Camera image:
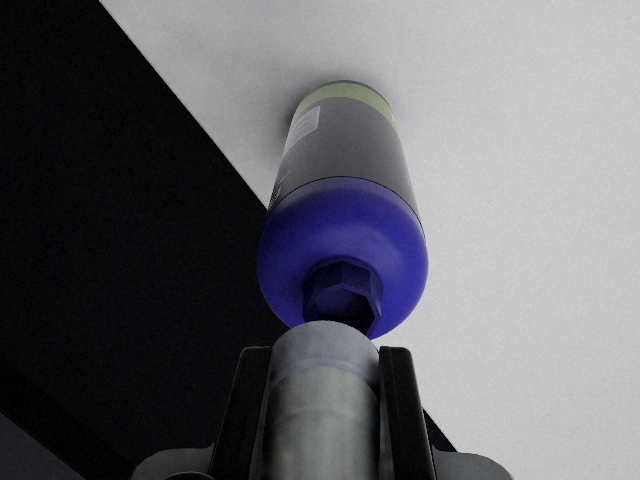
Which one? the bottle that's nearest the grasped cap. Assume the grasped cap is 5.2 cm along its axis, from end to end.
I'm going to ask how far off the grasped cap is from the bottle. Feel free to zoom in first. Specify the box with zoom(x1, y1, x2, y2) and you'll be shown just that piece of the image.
zoom(130, 150, 460, 480)
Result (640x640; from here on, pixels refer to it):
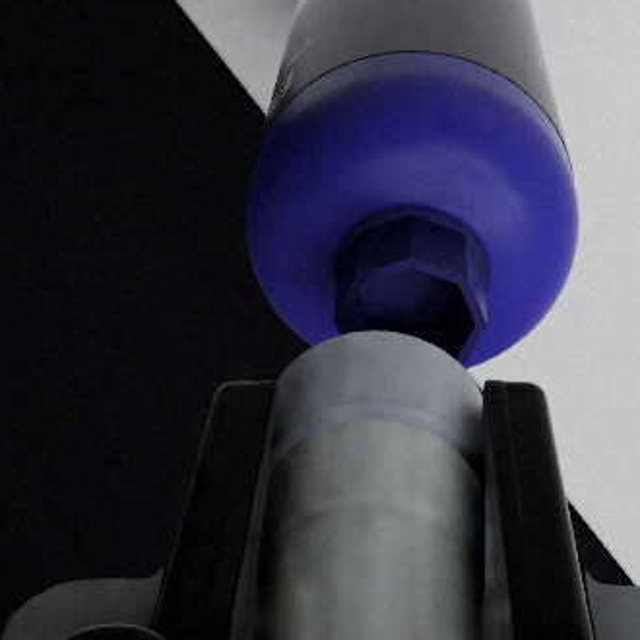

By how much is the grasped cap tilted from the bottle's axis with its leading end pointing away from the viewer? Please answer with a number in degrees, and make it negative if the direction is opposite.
4.5

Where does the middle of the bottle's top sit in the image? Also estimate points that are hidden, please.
(410, 321)

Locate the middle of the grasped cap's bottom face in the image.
(376, 423)

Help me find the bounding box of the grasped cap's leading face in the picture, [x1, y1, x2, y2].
[266, 328, 486, 510]

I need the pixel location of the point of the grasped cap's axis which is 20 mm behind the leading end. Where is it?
(371, 545)

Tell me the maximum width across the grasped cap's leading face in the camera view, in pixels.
220

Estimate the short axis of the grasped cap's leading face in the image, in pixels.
182

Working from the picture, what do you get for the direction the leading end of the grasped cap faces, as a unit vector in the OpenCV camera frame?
[0.03, -0.40, 0.92]

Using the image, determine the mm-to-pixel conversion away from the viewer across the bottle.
6.4

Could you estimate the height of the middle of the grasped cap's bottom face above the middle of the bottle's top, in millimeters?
20.6

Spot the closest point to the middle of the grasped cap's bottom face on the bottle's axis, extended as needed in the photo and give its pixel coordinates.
(408, 427)

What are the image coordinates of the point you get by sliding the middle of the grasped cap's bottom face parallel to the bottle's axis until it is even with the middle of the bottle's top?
(381, 318)
